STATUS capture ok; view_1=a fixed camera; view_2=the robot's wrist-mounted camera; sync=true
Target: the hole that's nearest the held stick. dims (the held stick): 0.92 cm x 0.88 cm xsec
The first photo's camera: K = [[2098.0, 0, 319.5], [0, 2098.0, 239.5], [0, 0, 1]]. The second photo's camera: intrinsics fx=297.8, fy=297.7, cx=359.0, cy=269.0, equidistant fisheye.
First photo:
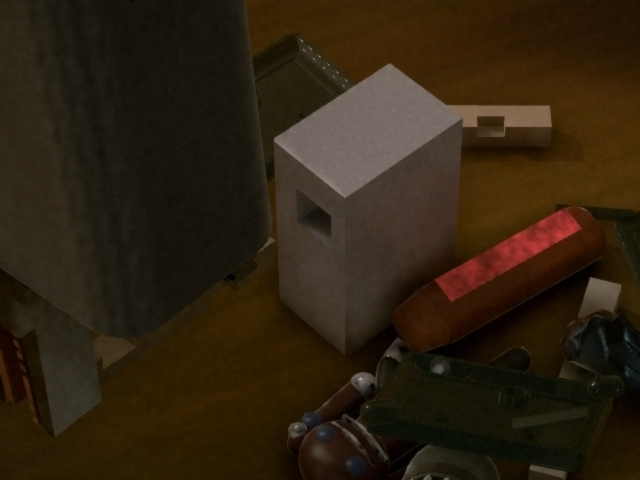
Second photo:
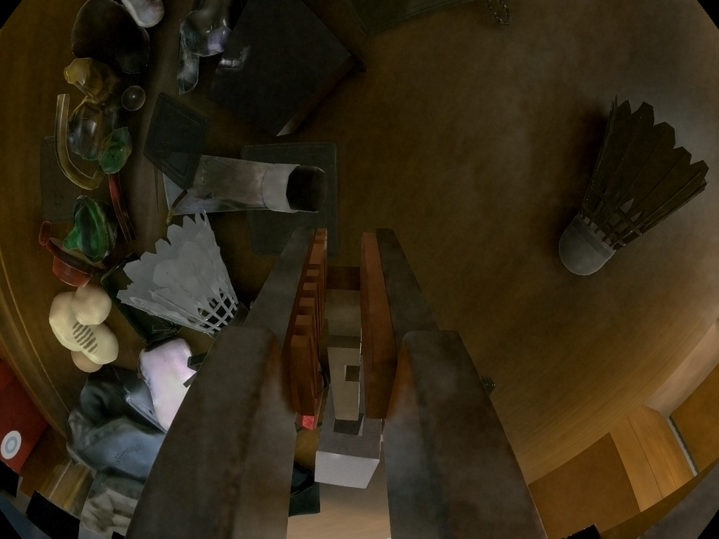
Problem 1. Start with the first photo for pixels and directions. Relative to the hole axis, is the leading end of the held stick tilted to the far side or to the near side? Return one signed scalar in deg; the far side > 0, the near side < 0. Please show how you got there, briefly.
If it were straight, the held stick would be seen about 66° from end-on
It's seen about 55° from end-on
Its rear end leans 66 - 55 = 11° to the near side, so its leading end points to the far side
Answer: +11
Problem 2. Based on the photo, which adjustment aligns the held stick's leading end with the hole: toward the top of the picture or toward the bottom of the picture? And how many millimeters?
Down, 2.0 mm
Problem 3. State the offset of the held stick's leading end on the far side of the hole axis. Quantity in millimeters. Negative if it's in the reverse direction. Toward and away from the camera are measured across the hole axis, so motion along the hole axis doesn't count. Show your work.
The first photo: leading end at [261, 244], hole at [313, 218]
The second photo: leading end at [347, 410], hole at [348, 422]
Let g be the gap along the axis, d the offset away from the first photo's camera, and s the offset downward in the first photo
s ≈ -2.0 mm
In the first photo it looks 15.2 mm out along the axis: 0.9 g + 0.44 d = 15.2
In the second photo it looks -1.5 mm across the axis (right is positive): 0.5 d - 0.86 s = -1.5
Solving: g = 20.0 mm, d = -6.4 mm
Answer: -6.4
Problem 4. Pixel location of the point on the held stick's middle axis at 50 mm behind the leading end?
[125, 336]
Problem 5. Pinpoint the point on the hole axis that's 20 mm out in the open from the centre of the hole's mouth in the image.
[257, 256]
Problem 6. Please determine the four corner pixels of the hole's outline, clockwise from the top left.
[296, 187], [331, 216], [331, 249], [297, 221]
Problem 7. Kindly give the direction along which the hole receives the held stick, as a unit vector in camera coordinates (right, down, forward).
[0.74, -0.51, 0.44]
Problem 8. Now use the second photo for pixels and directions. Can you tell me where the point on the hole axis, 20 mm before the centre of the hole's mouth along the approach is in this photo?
[353, 399]
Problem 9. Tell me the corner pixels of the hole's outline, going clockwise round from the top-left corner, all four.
[336, 409], [364, 413], [361, 436], [332, 431]
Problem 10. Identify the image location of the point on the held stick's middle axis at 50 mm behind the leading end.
[345, 337]
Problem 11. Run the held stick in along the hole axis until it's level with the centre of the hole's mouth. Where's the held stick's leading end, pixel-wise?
[343, 432]
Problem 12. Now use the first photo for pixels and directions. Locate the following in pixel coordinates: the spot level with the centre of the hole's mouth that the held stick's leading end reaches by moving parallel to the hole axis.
[318, 206]
